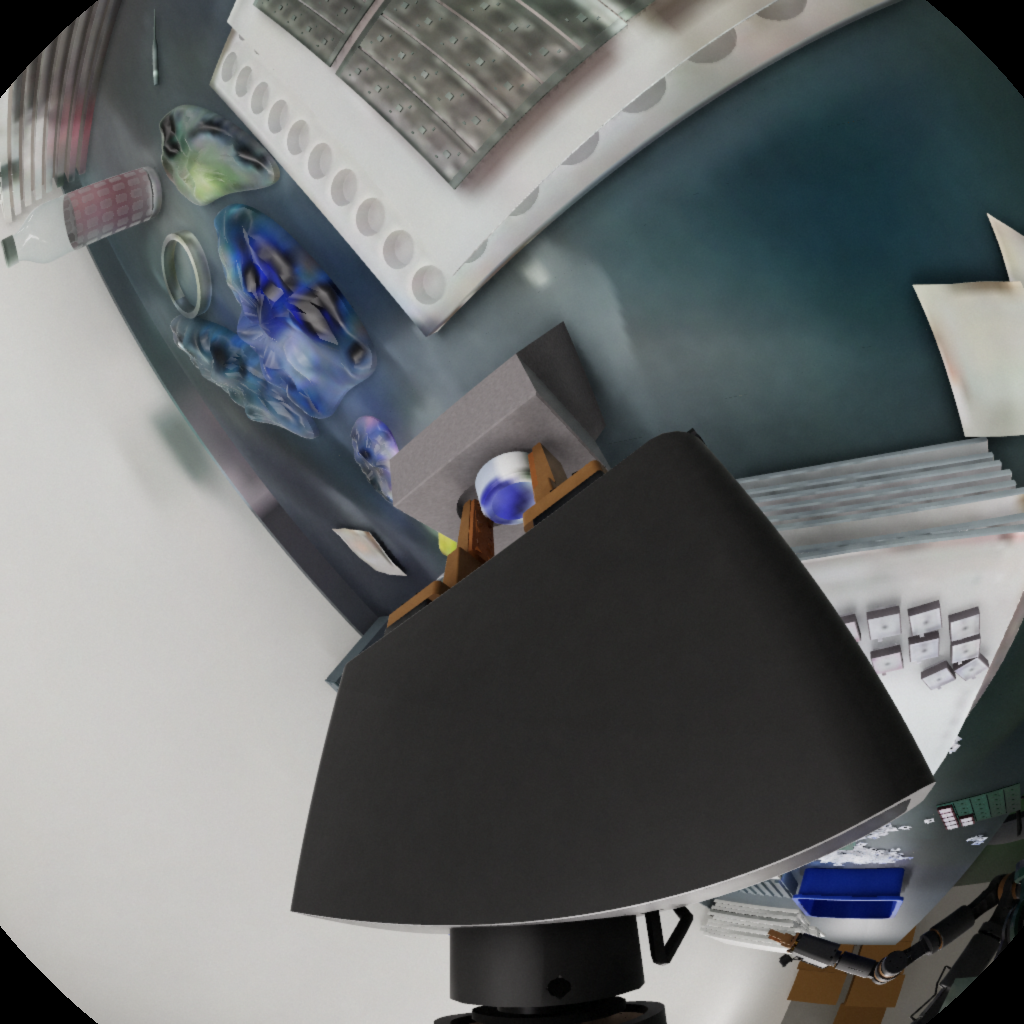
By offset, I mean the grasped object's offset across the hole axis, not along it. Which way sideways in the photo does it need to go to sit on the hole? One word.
left
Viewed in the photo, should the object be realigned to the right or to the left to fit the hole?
Left
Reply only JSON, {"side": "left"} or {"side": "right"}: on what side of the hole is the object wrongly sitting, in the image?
{"side": "right"}
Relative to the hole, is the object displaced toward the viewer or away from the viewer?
Toward the viewer
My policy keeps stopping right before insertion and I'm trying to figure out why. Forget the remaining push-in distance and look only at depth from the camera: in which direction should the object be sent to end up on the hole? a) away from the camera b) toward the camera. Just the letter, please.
a
